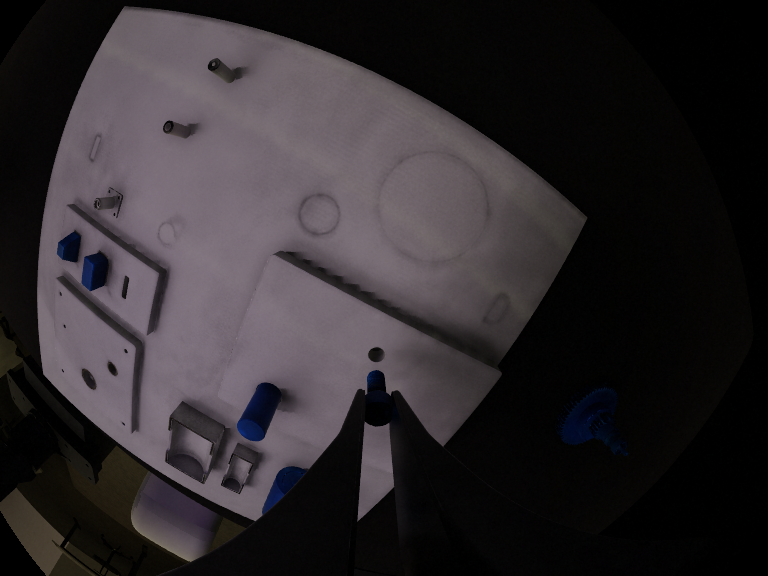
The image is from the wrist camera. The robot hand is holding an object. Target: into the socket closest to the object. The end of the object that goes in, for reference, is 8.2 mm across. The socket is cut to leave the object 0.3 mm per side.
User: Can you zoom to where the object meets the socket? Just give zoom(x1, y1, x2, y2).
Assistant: zoom(300, 310, 410, 420)
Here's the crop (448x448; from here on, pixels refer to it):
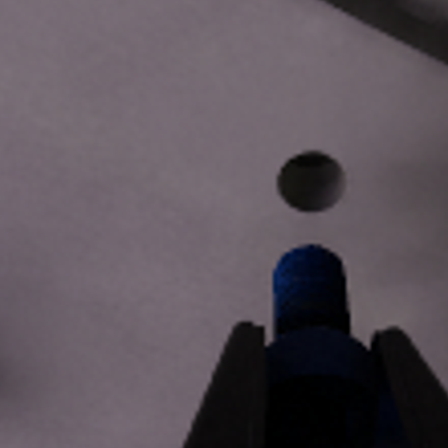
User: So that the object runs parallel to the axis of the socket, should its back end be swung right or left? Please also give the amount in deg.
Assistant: Left, 1°
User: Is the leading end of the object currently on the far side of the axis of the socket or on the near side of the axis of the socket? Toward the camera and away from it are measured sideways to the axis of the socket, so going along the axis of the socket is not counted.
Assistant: Near side
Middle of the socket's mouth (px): x=312, y=183
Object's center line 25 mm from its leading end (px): x=315, y=405
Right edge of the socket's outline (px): x=346, y=182
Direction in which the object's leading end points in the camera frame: [-0.05, -0.26, 0.97]
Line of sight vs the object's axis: 31°
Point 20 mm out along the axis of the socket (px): x=314, y=260
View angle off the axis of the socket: 28°
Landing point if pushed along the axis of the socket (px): x=306, y=161
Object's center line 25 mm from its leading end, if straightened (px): x=311, y=407
